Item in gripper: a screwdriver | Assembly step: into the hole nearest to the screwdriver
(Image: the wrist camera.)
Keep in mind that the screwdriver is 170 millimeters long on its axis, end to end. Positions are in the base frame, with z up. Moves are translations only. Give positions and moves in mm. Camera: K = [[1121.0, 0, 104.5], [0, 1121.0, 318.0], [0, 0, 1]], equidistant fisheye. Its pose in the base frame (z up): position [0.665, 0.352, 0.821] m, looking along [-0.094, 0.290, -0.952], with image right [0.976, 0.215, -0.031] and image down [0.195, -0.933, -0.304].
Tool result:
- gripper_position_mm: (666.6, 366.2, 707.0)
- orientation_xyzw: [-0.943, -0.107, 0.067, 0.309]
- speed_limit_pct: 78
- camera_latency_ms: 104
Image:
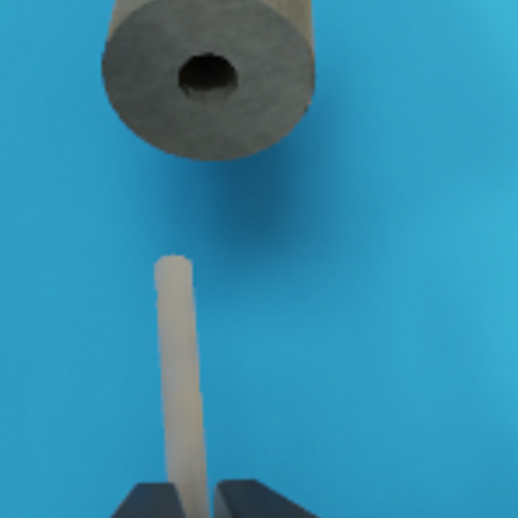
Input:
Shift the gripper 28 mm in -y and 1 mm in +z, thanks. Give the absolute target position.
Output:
(666.6, 338.2, 708.0)
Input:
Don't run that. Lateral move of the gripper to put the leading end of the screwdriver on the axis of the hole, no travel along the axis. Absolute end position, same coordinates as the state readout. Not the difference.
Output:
(668.4, 370.0, 714.6)
